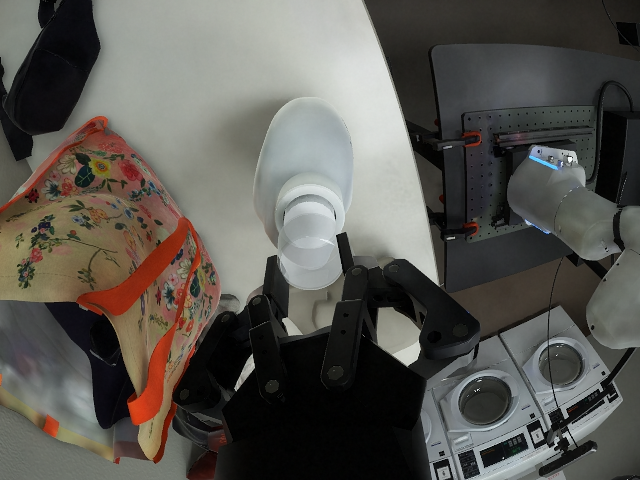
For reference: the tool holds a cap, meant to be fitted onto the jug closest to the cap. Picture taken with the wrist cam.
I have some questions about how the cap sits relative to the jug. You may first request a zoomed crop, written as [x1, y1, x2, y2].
[250, 170, 380, 300]
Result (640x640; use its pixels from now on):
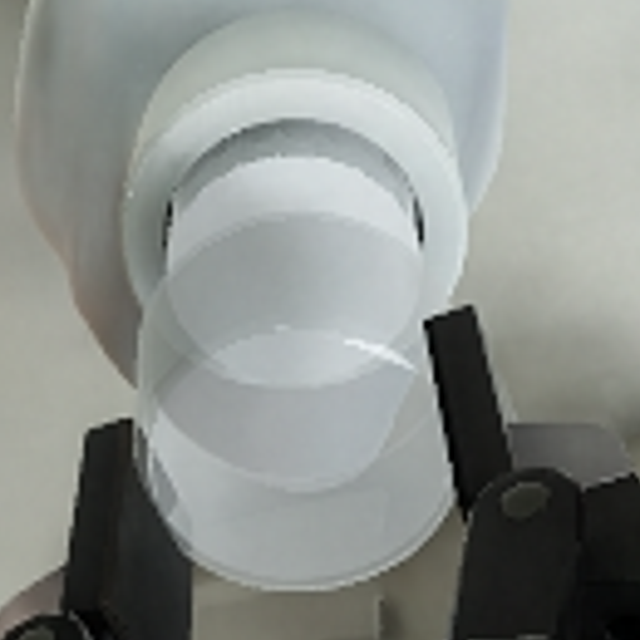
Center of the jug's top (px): [293, 275]
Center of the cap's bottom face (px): [297, 353]
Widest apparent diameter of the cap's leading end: 317 px
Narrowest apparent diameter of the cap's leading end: 269 px
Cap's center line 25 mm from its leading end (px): [303, 463]
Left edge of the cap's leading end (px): [135, 360]
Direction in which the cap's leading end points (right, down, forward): [-0.05, -0.55, 0.83]
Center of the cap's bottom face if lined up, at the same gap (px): [296, 353]
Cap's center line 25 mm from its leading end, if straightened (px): [301, 455]
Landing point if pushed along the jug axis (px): [294, 274]

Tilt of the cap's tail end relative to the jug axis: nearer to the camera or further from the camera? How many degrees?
Further, 3°
